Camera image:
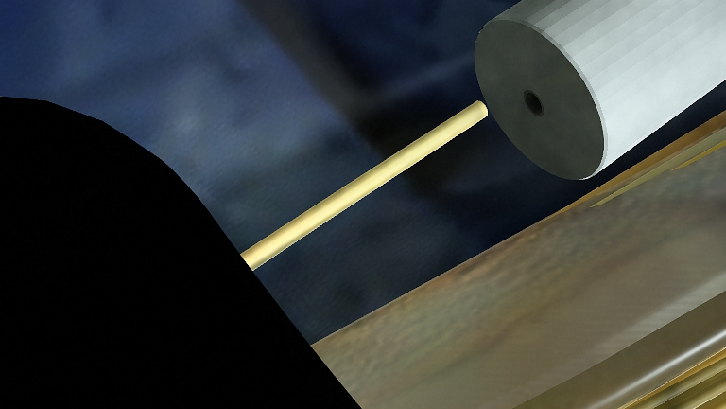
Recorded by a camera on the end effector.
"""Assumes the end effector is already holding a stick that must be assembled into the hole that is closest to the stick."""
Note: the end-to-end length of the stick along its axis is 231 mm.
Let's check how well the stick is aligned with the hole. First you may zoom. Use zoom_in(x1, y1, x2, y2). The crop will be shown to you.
zoom_in(350, 0, 590, 240)
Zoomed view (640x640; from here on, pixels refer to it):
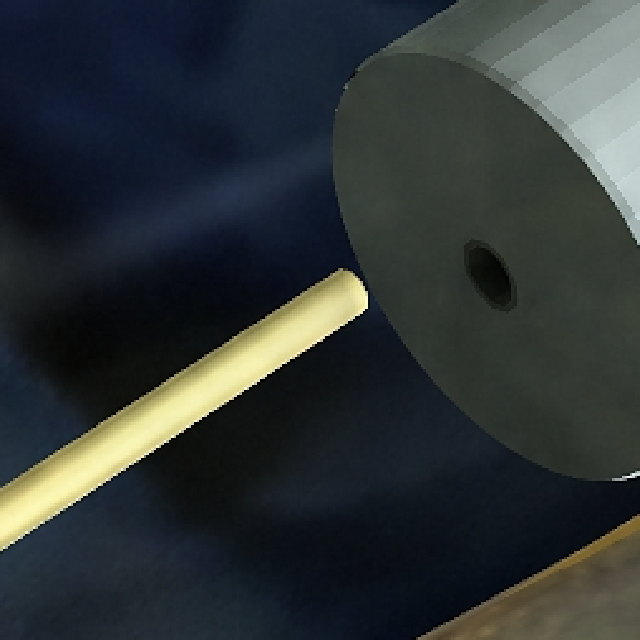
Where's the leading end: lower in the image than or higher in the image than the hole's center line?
higher
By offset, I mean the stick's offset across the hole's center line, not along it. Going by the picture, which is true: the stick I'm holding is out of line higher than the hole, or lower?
higher
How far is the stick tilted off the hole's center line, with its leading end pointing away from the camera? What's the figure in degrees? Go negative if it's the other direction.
5
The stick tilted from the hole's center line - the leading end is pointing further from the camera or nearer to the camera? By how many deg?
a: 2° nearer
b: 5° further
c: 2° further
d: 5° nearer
b
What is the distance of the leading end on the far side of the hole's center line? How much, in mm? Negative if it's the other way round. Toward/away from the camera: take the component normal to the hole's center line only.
-4
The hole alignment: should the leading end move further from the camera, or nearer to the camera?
further
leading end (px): [351, 290]
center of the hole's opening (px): [489, 276]
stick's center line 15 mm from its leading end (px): [204, 389]
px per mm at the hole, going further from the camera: 6.3
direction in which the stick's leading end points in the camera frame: [0.79, -0.54, 0.29]
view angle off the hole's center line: 61°
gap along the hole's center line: 13 mm
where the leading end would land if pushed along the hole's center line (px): [474, 208]
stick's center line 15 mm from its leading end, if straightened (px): [198, 392]
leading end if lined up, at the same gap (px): [370, 357]
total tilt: 5°
